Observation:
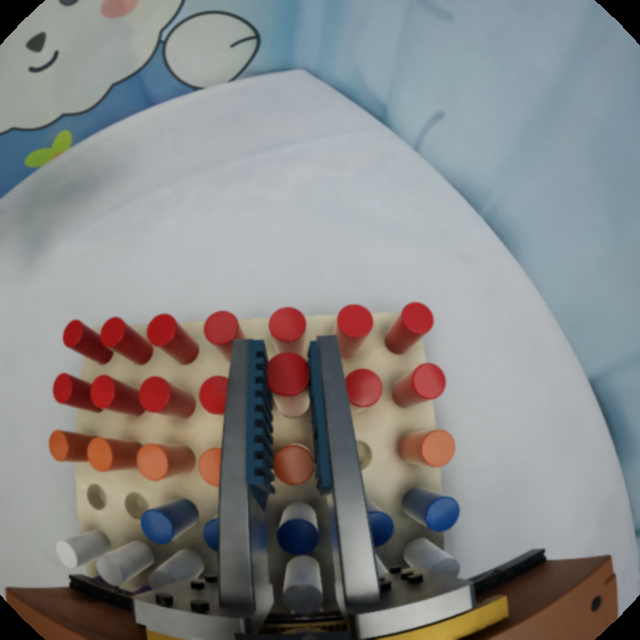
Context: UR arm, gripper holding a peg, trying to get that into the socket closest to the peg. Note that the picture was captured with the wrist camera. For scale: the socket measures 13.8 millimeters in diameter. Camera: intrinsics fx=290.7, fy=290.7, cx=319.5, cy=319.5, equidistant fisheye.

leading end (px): x=293, y=401
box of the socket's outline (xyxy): [277, 387, 308, 417]
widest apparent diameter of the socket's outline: 31 px
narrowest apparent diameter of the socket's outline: 30 px
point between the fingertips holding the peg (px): x=287, y=360
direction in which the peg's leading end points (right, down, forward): [-0.05, 0.47, 0.88]
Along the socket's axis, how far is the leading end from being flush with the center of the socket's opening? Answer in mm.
Can't tell exactly from nearly end-on: probably 0 to 13 mm. A look from the side would settle it.
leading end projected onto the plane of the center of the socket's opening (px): x=293, y=402
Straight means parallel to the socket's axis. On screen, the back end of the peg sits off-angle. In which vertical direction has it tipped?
Up
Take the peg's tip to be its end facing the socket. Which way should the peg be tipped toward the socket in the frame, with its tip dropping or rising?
rising
